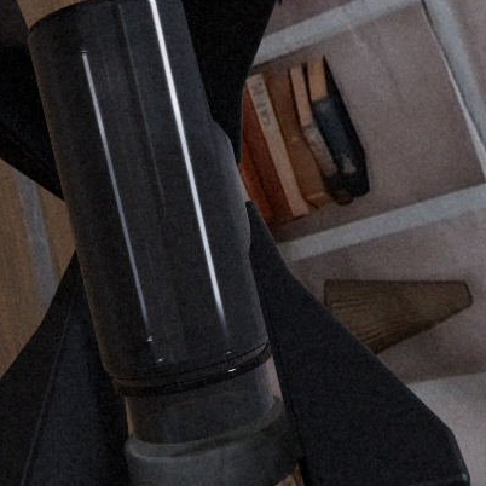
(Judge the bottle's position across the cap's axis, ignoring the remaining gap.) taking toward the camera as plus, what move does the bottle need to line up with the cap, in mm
+2 mm
